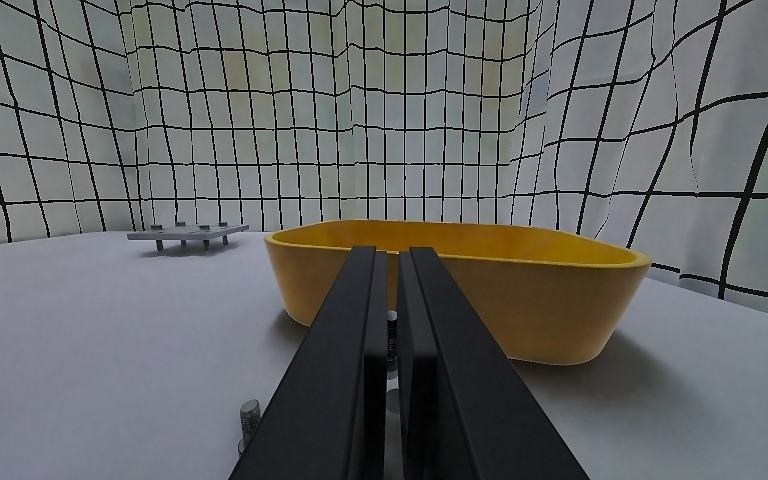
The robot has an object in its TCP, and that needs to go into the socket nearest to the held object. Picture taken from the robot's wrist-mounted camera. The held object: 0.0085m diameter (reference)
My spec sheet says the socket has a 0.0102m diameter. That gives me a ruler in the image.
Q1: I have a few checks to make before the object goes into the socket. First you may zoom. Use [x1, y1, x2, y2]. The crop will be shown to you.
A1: [300, 270, 490, 460]
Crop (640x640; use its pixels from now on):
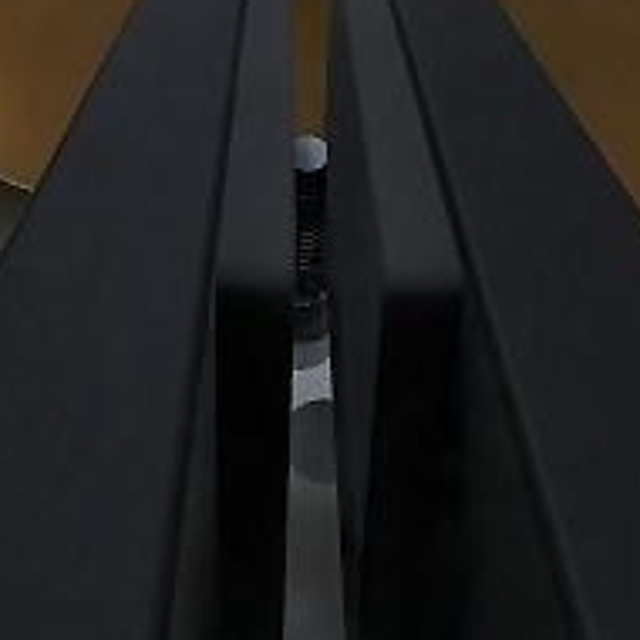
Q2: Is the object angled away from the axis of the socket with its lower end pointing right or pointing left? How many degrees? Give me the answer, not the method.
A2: left, 1.5°
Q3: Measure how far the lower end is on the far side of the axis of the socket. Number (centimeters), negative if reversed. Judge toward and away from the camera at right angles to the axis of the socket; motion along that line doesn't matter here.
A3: -0.2
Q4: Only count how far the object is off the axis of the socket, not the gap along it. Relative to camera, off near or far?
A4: Near
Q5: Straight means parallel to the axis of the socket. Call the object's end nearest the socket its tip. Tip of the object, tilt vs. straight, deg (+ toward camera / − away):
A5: -19.6°
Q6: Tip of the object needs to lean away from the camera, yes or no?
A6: No
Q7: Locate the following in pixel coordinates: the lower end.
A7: (298, 329)
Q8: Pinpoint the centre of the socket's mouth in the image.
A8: (328, 439)
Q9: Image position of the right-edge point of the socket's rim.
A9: (376, 442)
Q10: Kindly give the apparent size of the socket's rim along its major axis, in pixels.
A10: 96 px
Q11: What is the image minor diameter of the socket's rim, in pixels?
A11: 84 px
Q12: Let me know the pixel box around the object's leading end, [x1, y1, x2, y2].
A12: [257, 289, 340, 372]
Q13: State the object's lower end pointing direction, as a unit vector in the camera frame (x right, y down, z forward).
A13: [-0.02, 0.86, 0.51]
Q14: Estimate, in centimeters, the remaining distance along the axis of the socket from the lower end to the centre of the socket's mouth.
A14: 1.5 cm
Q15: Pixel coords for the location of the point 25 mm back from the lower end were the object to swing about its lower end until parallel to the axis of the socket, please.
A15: (303, 99)
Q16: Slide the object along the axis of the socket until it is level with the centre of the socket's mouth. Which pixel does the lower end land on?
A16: (296, 455)
